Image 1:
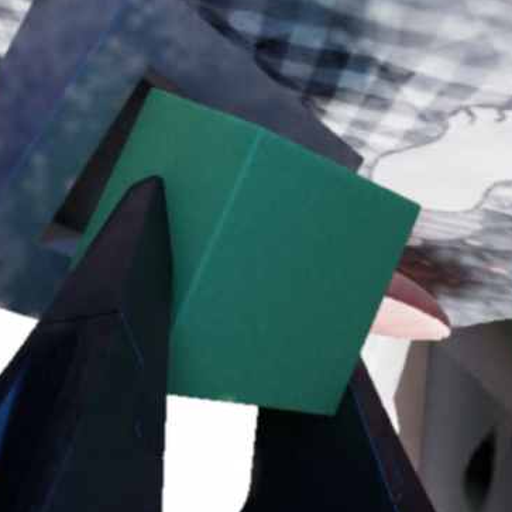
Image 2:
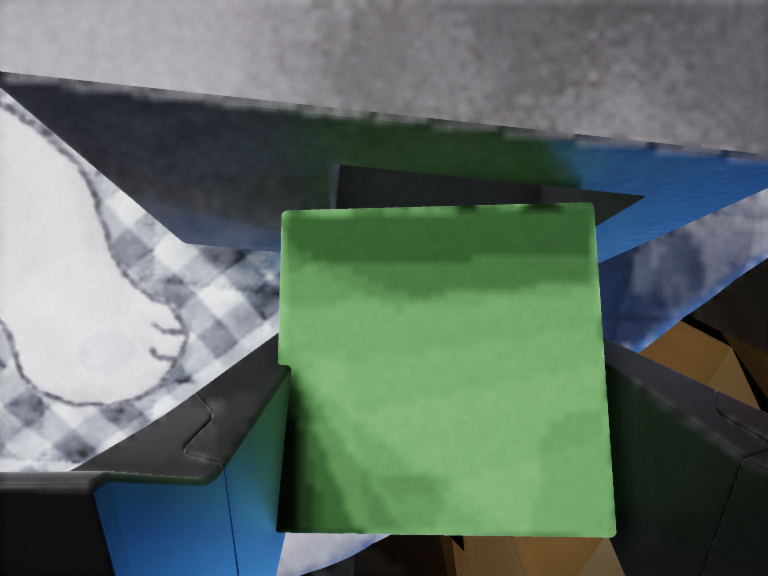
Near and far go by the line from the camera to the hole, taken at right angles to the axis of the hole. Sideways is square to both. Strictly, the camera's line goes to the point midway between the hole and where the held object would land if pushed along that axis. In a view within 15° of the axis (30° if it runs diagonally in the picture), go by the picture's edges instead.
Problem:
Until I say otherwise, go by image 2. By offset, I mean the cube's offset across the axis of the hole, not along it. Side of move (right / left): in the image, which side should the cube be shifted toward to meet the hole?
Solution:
Right
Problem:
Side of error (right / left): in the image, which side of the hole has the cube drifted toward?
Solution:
Left
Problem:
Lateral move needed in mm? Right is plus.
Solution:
4.6 mm
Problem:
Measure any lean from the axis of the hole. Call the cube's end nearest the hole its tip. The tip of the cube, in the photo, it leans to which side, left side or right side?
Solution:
left
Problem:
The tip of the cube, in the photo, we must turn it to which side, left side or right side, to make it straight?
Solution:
right
